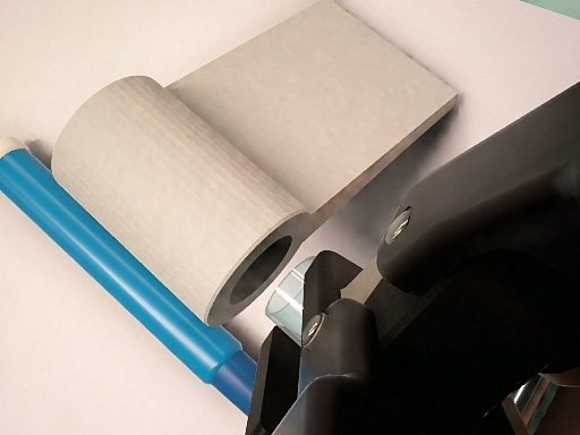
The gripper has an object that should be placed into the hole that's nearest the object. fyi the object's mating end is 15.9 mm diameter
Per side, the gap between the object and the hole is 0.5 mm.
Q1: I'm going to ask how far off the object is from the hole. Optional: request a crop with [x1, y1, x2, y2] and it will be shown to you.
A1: [220, 220, 350, 350]
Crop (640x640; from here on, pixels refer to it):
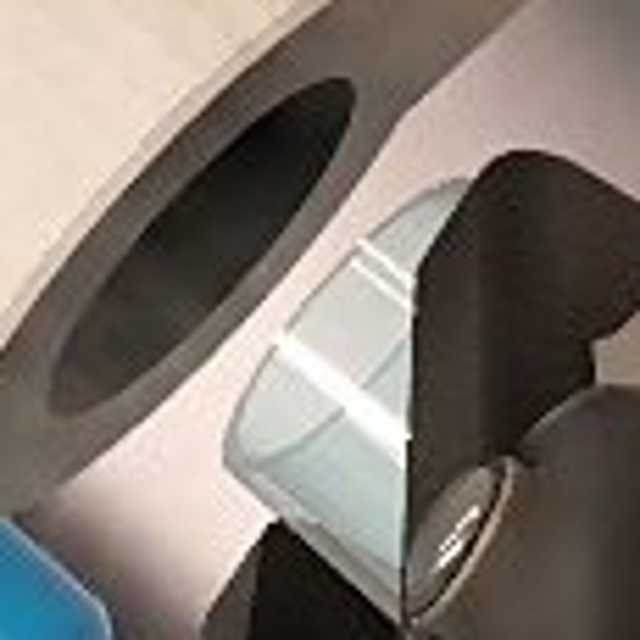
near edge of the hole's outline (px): x=160, y=211
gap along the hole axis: 4.2 mm

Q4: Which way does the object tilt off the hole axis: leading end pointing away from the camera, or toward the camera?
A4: away

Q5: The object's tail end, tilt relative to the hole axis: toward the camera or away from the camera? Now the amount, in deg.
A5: toward, 5°

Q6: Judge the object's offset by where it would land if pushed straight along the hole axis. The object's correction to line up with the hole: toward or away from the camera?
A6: Toward

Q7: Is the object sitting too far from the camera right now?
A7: Yes
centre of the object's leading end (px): x=354, y=328
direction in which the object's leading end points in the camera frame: [-0.73, -0.59, 0.34]
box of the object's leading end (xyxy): [222, 176, 482, 476]
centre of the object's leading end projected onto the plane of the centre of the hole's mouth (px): x=279, y=260
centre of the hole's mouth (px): x=204, y=248

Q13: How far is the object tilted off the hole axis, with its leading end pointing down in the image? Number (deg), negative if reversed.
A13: 1
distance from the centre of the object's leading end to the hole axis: 11.1 mm
